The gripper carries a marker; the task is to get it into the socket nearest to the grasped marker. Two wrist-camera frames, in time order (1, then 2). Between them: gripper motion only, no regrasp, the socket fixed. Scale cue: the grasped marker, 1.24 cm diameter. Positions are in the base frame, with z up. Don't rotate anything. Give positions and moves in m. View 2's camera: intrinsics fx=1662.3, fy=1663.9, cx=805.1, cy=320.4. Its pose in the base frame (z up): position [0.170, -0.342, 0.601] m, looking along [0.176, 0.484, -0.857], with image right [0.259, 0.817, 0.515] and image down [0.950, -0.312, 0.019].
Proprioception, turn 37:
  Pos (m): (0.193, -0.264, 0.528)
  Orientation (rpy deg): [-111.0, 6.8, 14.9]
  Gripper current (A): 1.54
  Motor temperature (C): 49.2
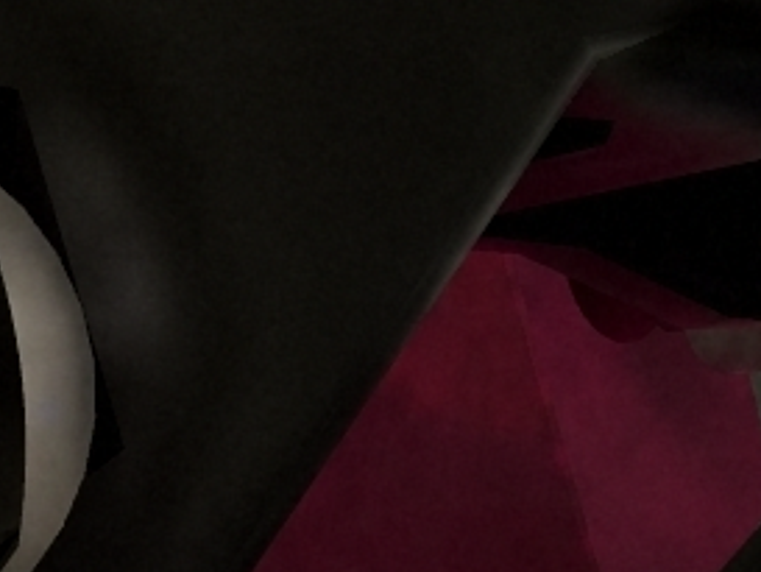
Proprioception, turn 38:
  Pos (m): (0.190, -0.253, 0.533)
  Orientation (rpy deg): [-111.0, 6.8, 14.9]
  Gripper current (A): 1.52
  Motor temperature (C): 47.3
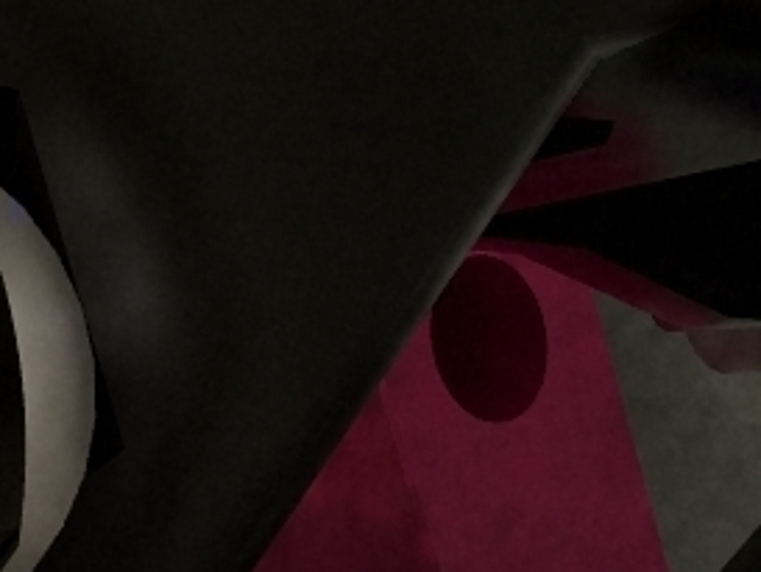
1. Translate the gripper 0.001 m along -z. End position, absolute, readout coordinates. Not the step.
(0.190, -0.253, 0.532)

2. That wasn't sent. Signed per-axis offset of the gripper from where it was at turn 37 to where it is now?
(-0.003, 0.011, 0.005)
